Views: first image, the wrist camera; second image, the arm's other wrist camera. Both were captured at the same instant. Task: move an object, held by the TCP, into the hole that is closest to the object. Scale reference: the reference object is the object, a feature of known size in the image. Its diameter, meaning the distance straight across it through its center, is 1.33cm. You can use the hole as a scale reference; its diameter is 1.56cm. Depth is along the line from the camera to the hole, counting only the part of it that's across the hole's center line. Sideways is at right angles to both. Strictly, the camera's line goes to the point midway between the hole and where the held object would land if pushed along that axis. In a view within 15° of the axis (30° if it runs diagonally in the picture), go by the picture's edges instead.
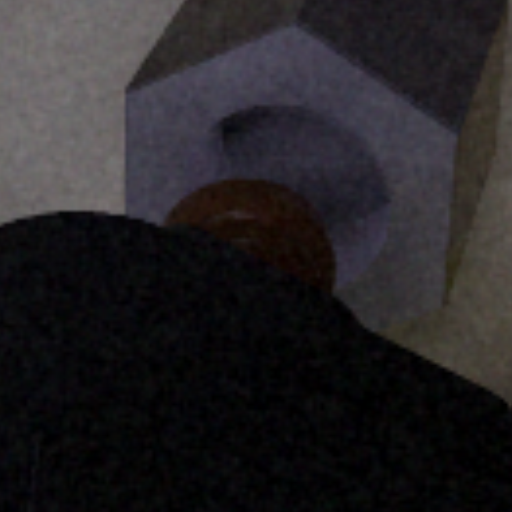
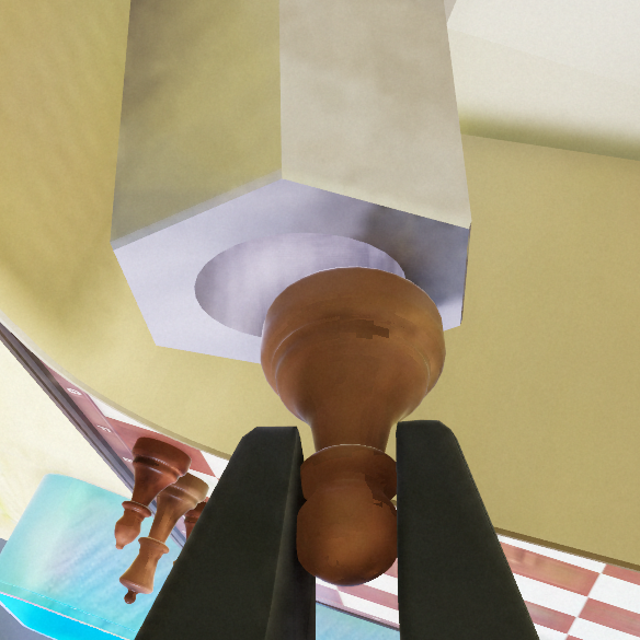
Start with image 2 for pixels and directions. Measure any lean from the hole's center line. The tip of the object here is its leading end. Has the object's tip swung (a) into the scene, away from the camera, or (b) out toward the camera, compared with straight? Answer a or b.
a
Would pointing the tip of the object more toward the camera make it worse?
No
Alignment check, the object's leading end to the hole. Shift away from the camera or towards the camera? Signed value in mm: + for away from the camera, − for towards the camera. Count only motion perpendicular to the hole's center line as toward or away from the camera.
-0.5
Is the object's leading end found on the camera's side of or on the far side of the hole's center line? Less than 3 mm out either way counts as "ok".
ok
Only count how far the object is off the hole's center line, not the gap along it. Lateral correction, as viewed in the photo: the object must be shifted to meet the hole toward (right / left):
Left
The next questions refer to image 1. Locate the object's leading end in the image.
[243, 251]
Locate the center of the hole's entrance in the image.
[286, 202]
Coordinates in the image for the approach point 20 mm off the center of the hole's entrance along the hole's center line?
[224, 331]
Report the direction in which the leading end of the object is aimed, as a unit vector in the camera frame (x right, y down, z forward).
[-0.05, -0.58, 0.81]
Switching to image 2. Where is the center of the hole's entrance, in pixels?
[301, 291]
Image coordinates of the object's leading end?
[353, 328]
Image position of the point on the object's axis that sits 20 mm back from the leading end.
[352, 573]
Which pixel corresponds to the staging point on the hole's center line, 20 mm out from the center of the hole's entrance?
[308, 558]
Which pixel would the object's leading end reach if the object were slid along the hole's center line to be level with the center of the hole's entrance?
[351, 292]
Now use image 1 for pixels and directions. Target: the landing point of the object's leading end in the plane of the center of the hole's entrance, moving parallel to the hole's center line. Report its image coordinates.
[252, 232]
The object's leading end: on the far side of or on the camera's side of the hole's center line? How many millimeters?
Far side, 3.5 mm
